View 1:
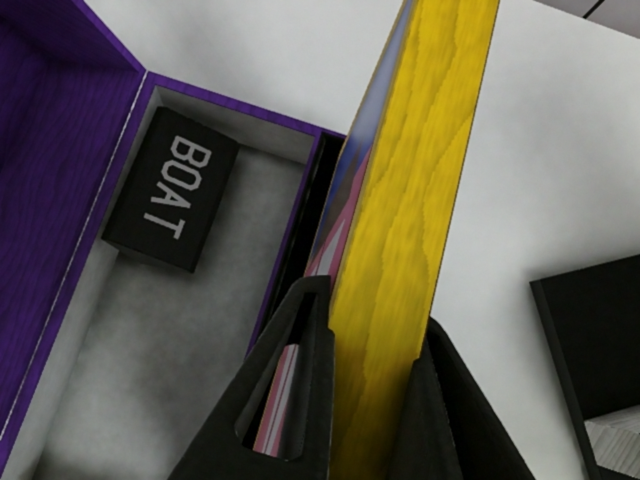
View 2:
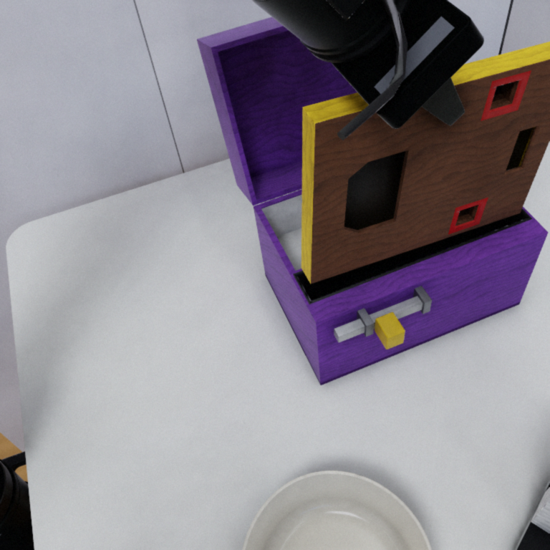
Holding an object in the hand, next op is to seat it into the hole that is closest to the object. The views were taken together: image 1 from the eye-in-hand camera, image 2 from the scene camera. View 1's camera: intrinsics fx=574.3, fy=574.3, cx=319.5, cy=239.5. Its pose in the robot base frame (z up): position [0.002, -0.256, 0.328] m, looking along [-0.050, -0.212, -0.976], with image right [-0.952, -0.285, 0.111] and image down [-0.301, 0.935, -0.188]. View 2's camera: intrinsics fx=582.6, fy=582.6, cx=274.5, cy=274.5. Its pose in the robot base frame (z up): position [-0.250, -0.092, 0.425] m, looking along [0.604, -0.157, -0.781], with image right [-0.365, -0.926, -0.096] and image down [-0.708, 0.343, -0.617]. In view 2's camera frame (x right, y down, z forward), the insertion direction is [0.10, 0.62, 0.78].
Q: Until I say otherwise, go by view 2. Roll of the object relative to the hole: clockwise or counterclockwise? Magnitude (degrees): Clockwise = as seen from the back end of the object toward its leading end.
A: counterclockwise, 1°
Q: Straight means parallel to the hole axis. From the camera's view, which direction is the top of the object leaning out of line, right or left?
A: Right
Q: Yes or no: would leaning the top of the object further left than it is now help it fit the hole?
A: yes
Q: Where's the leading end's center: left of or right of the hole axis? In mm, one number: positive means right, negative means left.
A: 0
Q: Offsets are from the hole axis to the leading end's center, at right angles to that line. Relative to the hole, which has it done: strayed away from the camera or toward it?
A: toward
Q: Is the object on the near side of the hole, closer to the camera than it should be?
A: Yes
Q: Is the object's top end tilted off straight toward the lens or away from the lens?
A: Away from the lens, 2 degrees.
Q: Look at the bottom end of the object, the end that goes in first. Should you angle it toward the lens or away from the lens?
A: away
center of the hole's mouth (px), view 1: (292, 344)
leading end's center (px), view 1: (302, 355)
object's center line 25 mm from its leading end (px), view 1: (309, 350)
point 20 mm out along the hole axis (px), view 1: (295, 343)
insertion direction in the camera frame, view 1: [-0.11, 0.19, 0.98]
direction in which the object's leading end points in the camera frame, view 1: [-0.13, 0.25, 0.96]
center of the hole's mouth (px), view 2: (413, 245)
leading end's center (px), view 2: (414, 239)
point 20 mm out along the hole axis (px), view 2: (416, 227)
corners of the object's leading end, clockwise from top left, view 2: (301, 267), (507, 199), (520, 213), (310, 284)
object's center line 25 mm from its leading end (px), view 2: (420, 214)
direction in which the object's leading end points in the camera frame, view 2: [0.03, 0.64, 0.77]
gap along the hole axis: 12 mm
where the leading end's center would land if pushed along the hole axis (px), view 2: (412, 251)
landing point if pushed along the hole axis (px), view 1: (299, 355)
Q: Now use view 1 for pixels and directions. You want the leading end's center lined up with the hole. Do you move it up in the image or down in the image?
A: up
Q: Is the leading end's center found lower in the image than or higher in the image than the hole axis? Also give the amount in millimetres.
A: lower, 4 mm
